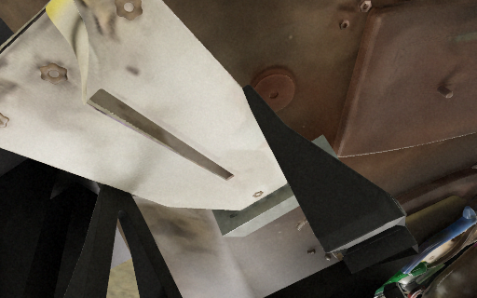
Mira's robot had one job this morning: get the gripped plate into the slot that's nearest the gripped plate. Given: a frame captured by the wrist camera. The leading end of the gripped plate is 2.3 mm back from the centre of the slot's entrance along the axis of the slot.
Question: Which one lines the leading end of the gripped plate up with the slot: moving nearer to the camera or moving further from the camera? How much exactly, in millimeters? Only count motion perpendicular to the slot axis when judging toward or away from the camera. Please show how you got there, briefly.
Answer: Leading end at (264, 196), slot at (265, 197)
Gap along the axis ≈ 2.3 mm
Pushed straight in, it lands at (265, 196)
Its miss has a component of 0.5 px further from the camera
Scale that way ≈ 1.34 px/mm
Offset = 0.5 / 1.34 = 0.4 mm
Answer: 0.4 mm nearer
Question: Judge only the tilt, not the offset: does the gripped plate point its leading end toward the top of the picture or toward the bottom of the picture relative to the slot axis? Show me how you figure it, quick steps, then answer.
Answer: Leading end at (264, 196)
50 mm back along its center line: (228, 176)
If it were straight, that would be at (233, 185)
The difference has a component of 7.5 px toward the top of the picture
At about 1.78 px/mm, that's 7.5 / 1.78 = 4.2 mm
Its rear end leans asin(4.2 / 50) = 5° that way, so its leading end points toward the bottom of the picture
Answer: Down
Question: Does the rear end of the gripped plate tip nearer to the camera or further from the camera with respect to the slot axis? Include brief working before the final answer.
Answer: If it were straight, the gripped plate would be seen about 21° from end-on
It's seen about 28° from end-on
Its rear end leans 28 - 21 = 7° further from the camera, so its leading end points nearer to the camera
Answer: Further
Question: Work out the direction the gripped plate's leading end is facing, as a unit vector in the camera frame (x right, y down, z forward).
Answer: [0.48, 0.35, 0.80]
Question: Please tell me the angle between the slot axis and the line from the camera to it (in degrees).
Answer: 21
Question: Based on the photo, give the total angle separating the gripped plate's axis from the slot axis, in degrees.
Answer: 8
